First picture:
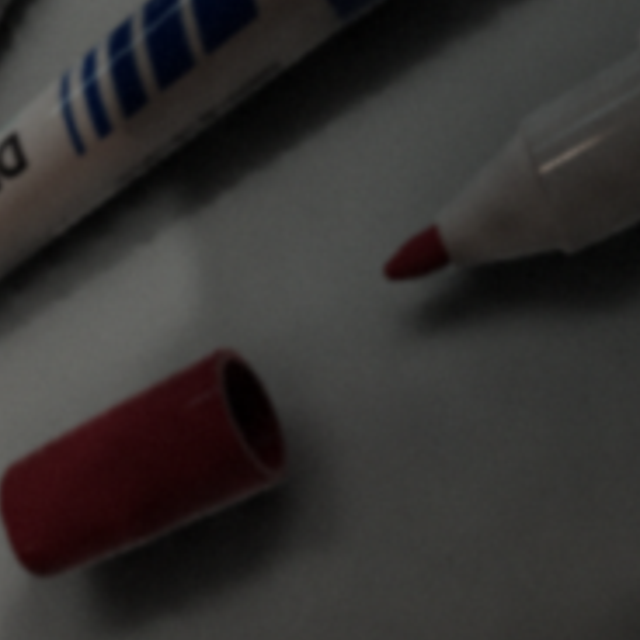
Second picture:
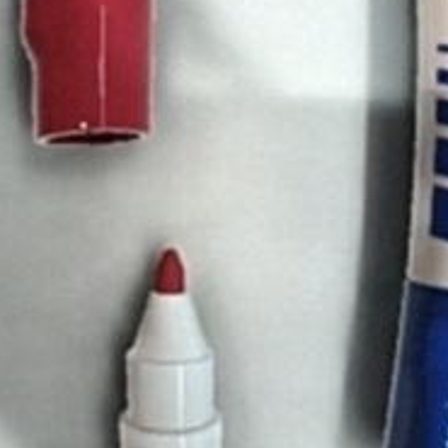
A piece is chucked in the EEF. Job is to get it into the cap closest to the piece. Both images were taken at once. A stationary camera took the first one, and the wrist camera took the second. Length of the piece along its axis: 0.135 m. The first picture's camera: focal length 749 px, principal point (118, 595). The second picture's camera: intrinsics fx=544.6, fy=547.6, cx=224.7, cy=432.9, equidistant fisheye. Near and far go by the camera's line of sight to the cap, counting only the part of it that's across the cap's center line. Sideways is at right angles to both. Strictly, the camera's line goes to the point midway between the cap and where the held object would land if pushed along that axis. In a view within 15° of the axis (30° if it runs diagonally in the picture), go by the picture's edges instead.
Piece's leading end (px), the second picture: (170, 248)
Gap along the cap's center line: 15.1 mm
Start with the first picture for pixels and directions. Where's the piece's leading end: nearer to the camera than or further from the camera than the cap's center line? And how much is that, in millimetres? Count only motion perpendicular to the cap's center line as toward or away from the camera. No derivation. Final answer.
7.6 mm further
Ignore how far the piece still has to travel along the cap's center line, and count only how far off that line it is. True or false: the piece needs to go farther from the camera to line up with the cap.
False
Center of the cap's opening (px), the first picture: (254, 414)
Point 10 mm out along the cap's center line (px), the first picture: (347, 369)
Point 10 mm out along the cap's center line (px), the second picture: (94, 214)
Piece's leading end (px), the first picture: (384, 275)
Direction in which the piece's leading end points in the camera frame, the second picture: [0.03, -0.93, -0.37]
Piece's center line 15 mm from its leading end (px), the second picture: (170, 357)
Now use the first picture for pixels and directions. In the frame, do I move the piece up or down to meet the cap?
down
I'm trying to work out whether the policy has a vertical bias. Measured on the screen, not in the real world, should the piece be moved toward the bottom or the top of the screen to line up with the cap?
Bottom
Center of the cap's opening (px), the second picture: (93, 138)
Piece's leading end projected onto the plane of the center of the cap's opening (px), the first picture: (249, 347)
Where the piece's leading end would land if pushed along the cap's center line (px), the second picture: (169, 136)
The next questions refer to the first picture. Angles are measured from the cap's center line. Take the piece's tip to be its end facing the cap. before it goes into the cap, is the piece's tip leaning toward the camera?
no
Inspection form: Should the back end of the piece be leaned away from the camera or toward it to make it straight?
The back end should be leaned 3° away from the camera.
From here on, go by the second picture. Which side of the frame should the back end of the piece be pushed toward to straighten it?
Right
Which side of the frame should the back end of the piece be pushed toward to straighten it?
Right
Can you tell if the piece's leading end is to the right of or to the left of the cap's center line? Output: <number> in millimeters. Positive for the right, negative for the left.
9.9
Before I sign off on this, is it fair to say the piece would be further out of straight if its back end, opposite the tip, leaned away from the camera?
No
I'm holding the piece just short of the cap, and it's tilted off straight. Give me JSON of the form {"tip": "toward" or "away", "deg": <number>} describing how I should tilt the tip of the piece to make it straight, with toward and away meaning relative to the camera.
{"tip": "toward", "deg": 2}
